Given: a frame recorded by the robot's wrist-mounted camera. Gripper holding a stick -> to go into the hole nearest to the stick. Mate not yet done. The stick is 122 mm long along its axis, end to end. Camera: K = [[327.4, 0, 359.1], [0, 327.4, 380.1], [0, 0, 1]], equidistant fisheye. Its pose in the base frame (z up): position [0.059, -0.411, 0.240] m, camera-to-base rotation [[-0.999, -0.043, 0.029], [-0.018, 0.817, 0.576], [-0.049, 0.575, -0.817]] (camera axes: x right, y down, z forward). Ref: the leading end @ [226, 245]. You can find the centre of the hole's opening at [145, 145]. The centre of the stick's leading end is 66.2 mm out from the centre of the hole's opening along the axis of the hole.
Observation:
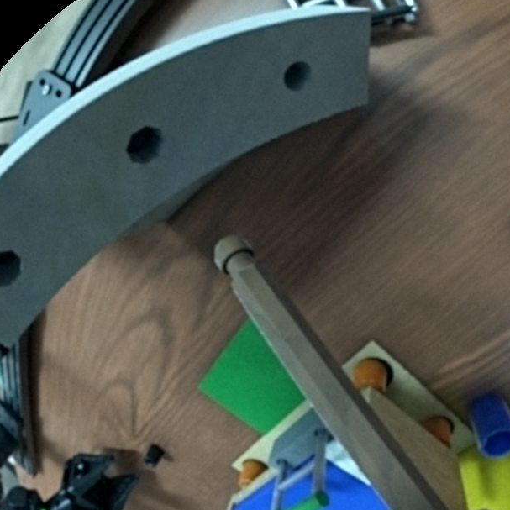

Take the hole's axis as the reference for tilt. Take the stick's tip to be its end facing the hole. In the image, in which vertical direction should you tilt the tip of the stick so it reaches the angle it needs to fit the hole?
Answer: Down

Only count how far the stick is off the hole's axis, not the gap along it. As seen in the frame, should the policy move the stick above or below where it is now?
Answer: Above

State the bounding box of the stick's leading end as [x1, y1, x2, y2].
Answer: [212, 232, 240, 257]

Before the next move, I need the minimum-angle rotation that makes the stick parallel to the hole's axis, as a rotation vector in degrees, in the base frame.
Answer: [4, -2, 7]

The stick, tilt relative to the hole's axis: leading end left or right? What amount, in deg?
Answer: right, 6 deg

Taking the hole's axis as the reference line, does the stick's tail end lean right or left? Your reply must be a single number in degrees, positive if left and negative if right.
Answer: 6

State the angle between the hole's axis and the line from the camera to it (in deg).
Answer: 21 deg

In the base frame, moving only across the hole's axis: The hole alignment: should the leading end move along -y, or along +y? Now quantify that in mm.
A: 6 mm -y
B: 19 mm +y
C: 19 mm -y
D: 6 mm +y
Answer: A

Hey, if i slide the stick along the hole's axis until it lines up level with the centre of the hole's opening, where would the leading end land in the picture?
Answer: [146, 162]

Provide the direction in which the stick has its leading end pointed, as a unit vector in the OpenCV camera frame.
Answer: [-0.60, -0.79, 0.14]

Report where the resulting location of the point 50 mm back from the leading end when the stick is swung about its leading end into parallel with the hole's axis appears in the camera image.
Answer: [389, 410]

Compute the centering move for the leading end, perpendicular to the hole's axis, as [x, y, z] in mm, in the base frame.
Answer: [-2.0, -6.2, 2.2]
